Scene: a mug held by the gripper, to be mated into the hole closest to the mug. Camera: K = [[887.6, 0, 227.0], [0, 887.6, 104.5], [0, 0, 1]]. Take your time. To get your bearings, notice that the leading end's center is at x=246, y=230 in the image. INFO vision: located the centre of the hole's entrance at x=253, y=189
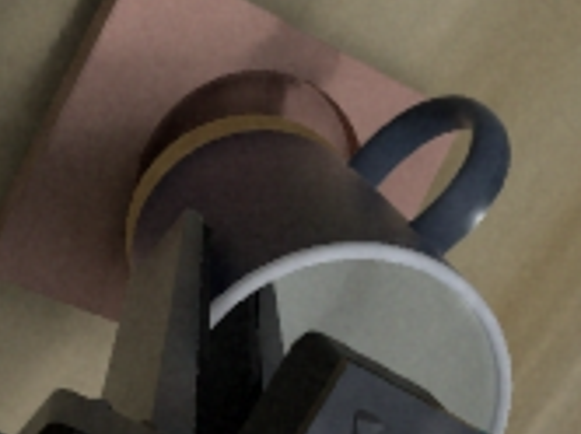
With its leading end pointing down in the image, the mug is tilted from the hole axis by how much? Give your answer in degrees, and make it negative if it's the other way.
-4
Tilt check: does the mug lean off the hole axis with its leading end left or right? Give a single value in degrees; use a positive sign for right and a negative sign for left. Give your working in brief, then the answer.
Leading end at x=246, y=230
50 mm back along its center line: x=283, y=303
If it were straight, that would be at x=303, y=289
The difference has a component of 19.1 px left
At about 3.57 px/mm, that's 19.1 / 3.57 = 5.4 mm
Its back end leans asin(5.4 / 50) = 6° that way, so its leading end points right
=> 6
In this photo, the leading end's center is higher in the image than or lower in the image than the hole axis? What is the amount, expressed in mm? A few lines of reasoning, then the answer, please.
Leading end at x=246, y=230, hole at x=253, y=189
Gap along the axis ≈ 6.6 mm
Pushed straight in, it lands at x=240, y=223
Its miss has a component of 33.9 px down in the image
Scale that way ≈ 2.96 px/mm
Offset = 33.9 / 2.96 = 11.5 mm
=> Lower, 11.5 mm
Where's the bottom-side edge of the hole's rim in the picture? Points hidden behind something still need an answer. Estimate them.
x=252, y=302
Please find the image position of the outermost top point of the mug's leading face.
x=248, y=113
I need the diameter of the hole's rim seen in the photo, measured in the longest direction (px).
241 px
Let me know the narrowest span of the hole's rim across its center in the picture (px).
219 px
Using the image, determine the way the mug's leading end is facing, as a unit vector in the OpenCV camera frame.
[-0.17, -0.25, 0.95]
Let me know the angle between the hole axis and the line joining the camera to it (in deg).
24°
